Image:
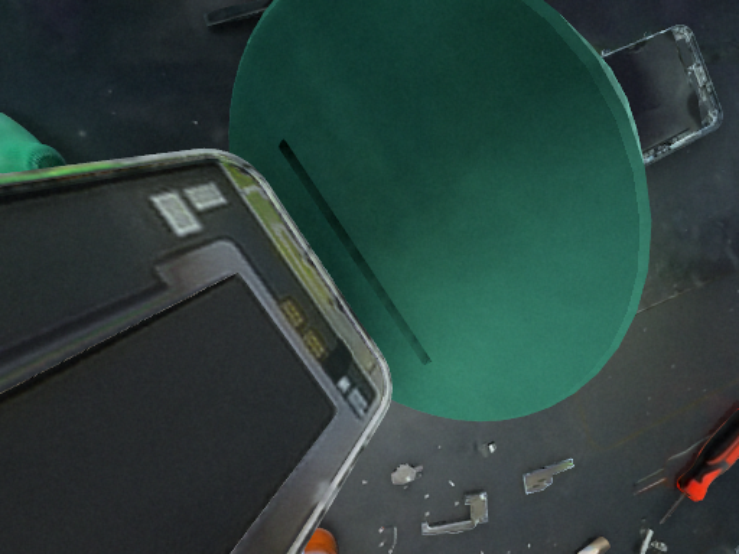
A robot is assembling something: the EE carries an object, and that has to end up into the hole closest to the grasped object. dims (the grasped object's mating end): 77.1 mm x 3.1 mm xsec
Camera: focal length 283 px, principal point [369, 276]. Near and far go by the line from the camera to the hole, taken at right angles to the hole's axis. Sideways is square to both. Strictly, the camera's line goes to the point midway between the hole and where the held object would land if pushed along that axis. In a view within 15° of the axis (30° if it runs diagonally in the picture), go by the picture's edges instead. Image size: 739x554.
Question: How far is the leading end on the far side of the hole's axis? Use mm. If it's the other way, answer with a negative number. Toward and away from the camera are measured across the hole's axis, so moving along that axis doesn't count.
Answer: 0.6
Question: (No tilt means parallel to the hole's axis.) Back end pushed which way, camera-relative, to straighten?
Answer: Away from the camera.
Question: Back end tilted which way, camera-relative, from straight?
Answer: Toward the camera.
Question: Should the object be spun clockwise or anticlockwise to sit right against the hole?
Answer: anticlockwise
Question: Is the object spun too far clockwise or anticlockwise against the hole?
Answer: clockwise
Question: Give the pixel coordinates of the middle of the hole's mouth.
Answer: [357, 257]
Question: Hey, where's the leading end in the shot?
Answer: [328, 273]
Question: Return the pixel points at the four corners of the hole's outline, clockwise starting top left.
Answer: [283, 137], [434, 364], [423, 365], [278, 147]
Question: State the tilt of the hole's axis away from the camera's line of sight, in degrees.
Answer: 48.6°
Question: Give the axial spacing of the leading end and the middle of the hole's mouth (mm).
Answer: 11.3 mm
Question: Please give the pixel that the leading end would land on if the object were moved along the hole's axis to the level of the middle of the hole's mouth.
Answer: [354, 256]
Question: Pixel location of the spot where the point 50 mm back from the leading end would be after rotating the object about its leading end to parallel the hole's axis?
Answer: [99, 421]
